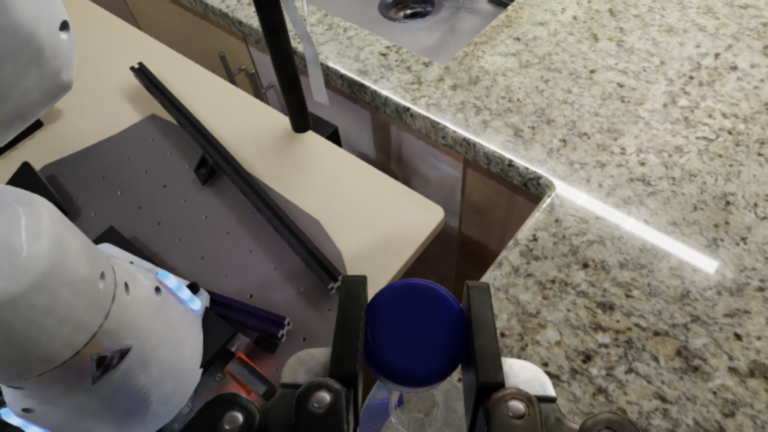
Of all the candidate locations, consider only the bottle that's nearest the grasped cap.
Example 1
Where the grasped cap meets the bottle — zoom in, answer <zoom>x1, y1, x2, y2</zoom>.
<zoom>300, 230, 490, 420</zoom>
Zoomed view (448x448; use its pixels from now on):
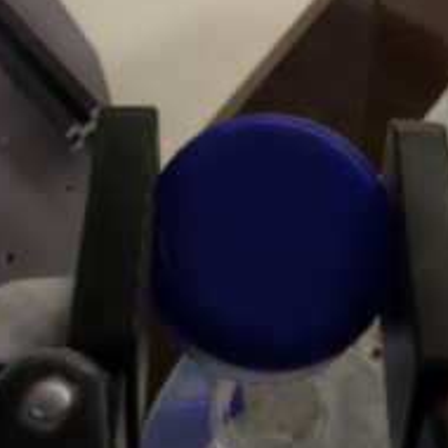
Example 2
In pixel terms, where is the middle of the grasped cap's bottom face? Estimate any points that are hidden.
(261, 267)
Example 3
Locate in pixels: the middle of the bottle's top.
(274, 395)
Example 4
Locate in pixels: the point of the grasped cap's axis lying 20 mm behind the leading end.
(270, 235)
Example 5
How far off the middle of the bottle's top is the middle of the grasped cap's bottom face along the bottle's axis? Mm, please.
Can't tell exactly from nearly end-on: about 89 to 117 mm. A side view would help.
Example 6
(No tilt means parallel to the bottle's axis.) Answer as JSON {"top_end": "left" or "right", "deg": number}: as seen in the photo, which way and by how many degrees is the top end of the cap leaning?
{"top_end": "right", "deg": 4.8}
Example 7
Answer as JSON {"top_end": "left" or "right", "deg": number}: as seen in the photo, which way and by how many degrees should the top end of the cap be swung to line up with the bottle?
{"top_end": "left", "deg": 4.8}
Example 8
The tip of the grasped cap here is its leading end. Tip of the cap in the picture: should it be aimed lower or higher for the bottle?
lower
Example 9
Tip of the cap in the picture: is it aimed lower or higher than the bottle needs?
higher
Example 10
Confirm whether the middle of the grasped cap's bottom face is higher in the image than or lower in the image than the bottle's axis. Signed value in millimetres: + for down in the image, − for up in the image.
+12.1
